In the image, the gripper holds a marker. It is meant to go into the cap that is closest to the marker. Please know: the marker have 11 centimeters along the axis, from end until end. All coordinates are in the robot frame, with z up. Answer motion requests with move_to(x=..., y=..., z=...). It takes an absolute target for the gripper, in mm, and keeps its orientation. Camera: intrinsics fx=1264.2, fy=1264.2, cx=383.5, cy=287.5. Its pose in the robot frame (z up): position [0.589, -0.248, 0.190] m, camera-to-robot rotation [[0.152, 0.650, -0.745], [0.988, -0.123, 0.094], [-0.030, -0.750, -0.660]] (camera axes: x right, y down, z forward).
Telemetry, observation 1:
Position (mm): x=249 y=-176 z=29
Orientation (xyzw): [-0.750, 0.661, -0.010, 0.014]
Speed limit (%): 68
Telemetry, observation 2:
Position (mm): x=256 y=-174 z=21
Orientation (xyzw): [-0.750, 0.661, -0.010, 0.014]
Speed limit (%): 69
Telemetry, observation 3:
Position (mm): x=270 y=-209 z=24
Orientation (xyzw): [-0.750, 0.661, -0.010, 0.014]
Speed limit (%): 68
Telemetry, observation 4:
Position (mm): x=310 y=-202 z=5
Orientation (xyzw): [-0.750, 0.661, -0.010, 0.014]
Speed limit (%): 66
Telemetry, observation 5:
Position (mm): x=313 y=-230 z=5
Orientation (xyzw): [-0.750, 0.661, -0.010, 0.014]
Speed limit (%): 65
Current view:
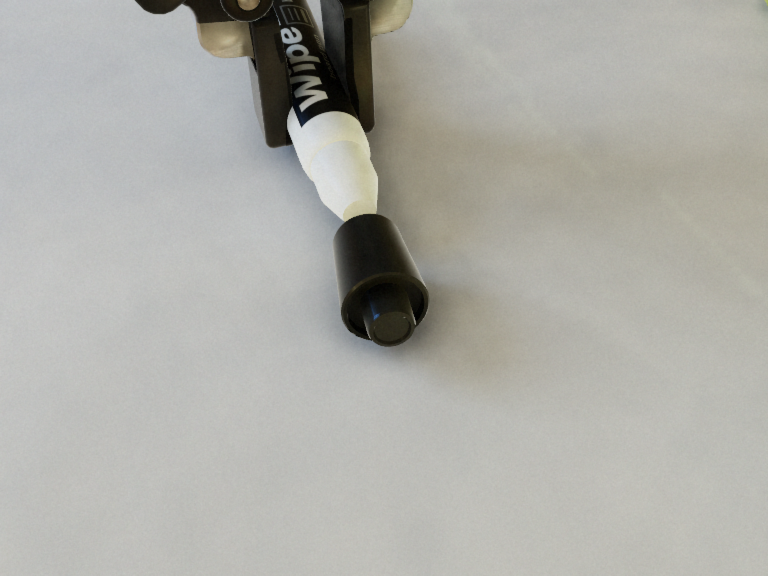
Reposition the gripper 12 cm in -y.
move_to(x=313, y=-350, z=5)
